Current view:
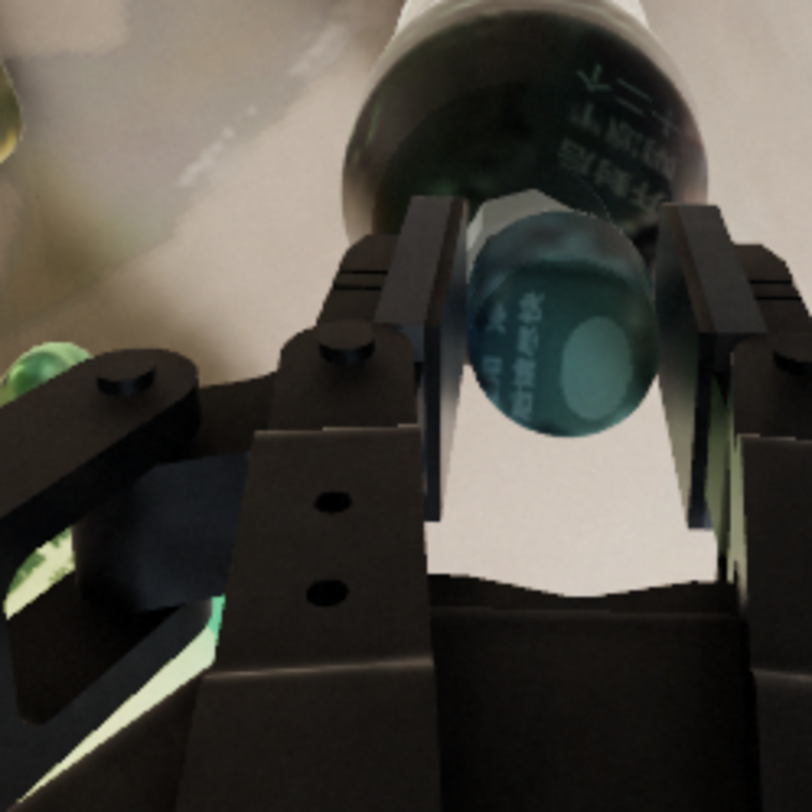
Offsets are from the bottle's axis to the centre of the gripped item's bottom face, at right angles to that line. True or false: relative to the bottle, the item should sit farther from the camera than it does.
True
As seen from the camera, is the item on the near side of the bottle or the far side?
near
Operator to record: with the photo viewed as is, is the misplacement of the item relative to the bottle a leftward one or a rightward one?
Rightward
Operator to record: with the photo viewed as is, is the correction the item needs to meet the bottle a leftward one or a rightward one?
Leftward
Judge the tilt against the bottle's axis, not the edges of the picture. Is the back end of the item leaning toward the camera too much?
No
